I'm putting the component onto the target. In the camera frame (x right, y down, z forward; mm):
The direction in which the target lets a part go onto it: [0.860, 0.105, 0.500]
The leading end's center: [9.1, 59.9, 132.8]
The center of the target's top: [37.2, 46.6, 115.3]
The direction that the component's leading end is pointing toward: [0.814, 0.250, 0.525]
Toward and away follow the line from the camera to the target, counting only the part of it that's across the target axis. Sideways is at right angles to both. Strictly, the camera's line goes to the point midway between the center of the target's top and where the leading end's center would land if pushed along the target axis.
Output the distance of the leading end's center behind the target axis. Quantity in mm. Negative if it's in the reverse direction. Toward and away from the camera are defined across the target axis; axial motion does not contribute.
32.8
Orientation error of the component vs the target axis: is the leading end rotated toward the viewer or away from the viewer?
Away
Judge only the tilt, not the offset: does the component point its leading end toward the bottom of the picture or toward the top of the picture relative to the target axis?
Down
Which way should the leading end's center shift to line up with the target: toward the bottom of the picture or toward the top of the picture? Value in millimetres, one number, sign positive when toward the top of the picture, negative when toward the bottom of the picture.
1.2
